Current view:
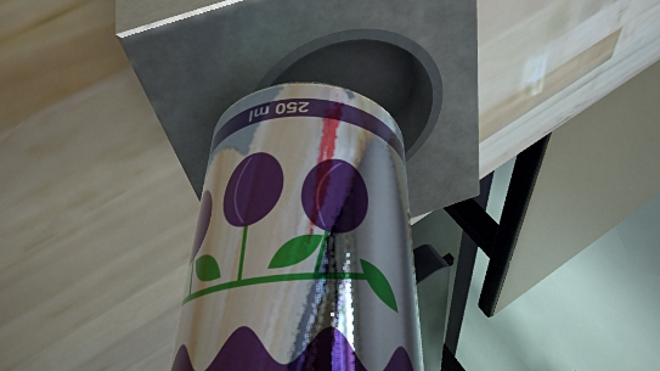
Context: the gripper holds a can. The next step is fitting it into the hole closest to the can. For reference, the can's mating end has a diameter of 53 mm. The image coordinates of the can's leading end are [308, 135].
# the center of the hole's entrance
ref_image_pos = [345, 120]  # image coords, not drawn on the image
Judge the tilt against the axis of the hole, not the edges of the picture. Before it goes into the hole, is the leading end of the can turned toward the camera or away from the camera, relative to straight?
toward
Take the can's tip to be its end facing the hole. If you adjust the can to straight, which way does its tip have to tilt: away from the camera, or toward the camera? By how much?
Away from the camera, 4 degrees
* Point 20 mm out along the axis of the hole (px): [366, 164]
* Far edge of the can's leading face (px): [332, 181]
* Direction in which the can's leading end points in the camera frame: [0.02, -0.74, 0.67]
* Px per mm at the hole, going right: 3.3
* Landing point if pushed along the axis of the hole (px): [303, 120]
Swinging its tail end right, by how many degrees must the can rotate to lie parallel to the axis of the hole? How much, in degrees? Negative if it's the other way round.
18
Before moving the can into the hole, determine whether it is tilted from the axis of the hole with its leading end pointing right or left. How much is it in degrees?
18° right
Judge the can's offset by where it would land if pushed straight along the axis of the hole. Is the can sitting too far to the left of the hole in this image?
Yes
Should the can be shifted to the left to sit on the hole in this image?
No
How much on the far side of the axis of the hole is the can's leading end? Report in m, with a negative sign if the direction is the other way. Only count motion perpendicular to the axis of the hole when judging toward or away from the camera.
-0.007
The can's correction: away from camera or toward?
Away from the camera.
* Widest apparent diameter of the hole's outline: 188 px
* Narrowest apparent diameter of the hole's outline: 137 px
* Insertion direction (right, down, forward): [-0.26, -0.60, 0.75]
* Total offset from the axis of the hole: 0.014 m
